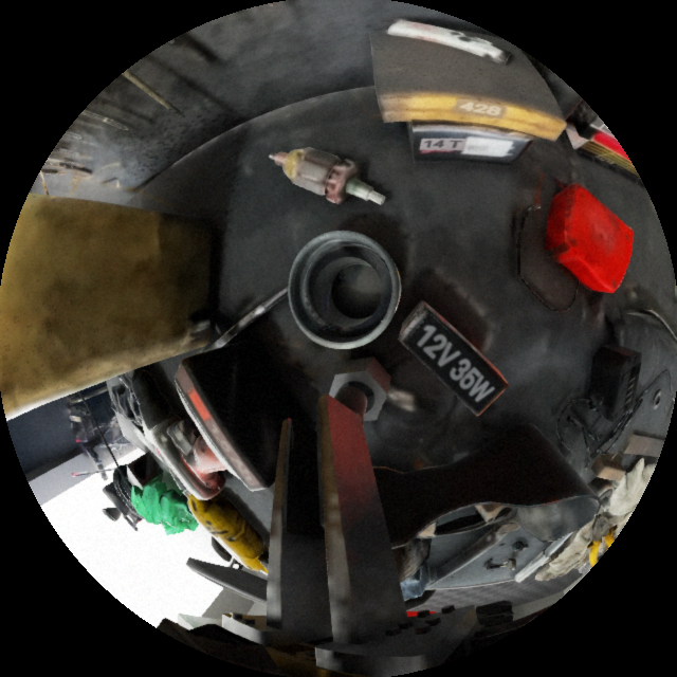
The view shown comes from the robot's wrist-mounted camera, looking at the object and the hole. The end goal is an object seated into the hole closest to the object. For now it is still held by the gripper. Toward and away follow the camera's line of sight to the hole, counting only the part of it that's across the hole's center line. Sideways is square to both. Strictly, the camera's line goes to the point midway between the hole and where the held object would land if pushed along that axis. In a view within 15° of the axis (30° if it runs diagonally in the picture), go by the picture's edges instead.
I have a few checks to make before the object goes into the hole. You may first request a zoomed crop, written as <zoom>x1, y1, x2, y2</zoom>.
<zoom>310, 360, 420, 470</zoom>
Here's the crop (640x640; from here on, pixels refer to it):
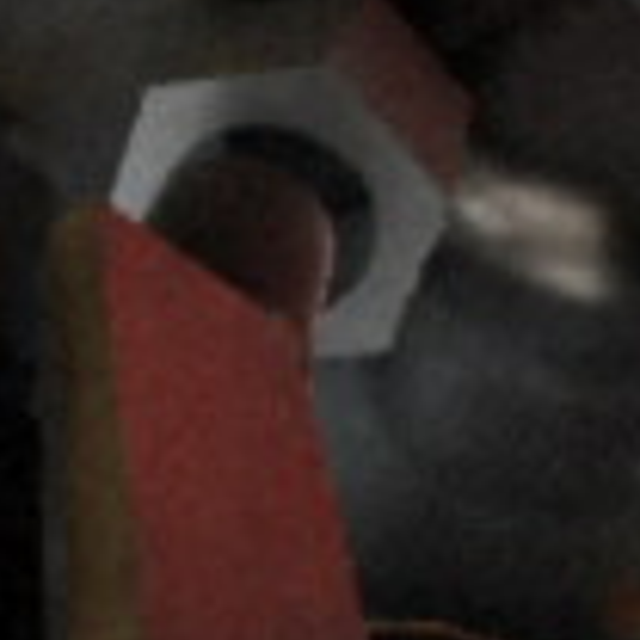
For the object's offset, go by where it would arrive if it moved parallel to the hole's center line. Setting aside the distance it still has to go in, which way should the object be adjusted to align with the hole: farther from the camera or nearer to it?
Farther
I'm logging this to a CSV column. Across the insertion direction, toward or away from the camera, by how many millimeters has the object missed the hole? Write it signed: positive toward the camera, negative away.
2
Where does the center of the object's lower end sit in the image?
(239,238)
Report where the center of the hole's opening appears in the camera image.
(268,223)
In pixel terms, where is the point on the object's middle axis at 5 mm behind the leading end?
(229,264)
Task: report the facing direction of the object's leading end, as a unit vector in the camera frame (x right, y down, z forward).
[0.24, -0.27, 0.93]
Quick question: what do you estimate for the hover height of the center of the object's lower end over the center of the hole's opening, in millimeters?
10 mm
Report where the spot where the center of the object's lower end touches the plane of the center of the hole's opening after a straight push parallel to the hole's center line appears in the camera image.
(260,199)
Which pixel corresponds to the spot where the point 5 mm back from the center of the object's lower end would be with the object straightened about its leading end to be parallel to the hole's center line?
(227,259)
